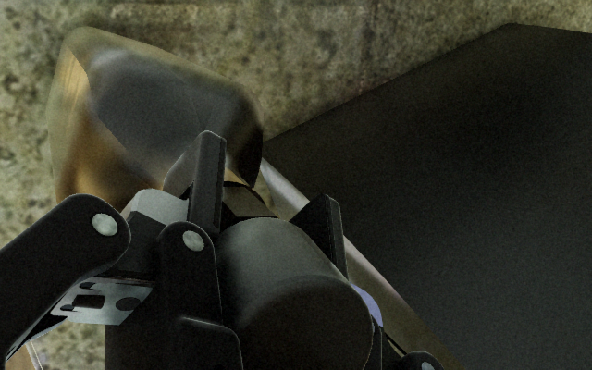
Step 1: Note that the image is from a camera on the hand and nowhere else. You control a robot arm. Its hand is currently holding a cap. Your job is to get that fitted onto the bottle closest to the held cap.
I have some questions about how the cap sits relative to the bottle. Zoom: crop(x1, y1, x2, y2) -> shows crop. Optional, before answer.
crop(100, 110, 360, 370)
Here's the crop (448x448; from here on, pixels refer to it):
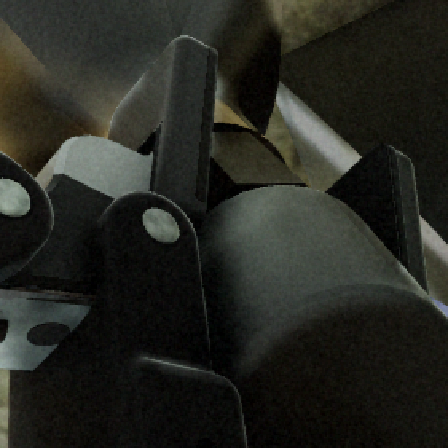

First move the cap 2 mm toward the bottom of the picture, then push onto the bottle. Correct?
No. That move goes the wrong way. Tilt the cap's rear end 3 degrees to the right and 2 degrees toward the top of the picture, pivoting on its leading end. Move the cap 2 mm toward the top of the picture. Then guide it straight on.
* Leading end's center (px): (270, 286)
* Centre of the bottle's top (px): (262, 264)
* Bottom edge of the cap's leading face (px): (271, 383)
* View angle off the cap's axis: 31 degrees
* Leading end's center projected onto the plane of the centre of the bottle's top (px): (265, 280)
